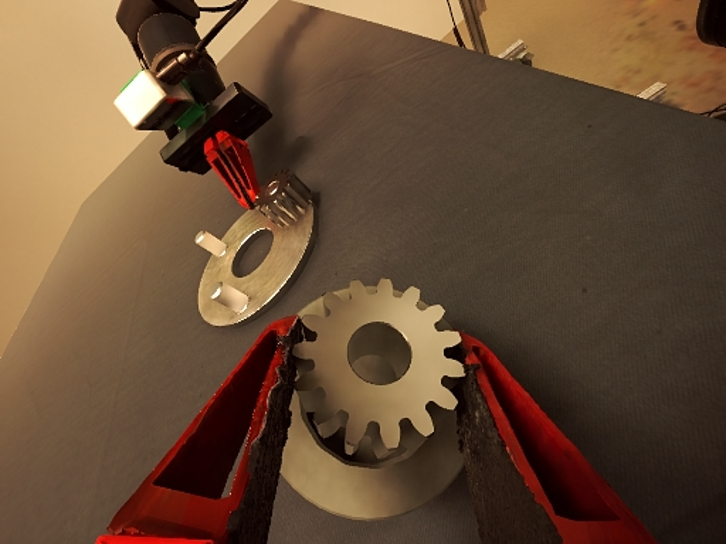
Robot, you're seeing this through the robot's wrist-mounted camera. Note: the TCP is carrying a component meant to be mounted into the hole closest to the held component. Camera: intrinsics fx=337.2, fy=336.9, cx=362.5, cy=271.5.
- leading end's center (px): (371, 379)
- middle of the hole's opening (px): (370, 386)
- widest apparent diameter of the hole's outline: 150 px
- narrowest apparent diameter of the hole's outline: 142 px
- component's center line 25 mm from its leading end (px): (379, 352)
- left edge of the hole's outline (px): (298, 386)
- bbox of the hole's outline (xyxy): [298, 318, 440, 468]
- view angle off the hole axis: 7°
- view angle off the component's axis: 15°
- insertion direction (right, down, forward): [-0.02, 0.42, 0.90]
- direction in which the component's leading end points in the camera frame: [-0.05, 0.53, 0.84]

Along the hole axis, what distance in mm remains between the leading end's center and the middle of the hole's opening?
Hard to tell from nearly end-on: roughly 7 to 20 mm. A look from the side would settle it.
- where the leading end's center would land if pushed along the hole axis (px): (370, 384)

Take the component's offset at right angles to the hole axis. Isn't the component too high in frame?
Yes

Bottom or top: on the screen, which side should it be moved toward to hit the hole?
bottom

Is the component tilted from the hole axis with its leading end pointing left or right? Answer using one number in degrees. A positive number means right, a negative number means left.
-2

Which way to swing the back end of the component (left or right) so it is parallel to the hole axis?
left

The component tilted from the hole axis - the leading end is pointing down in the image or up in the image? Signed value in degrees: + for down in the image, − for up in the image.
7

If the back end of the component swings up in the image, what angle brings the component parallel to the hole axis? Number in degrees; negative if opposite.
-7
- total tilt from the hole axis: 7°
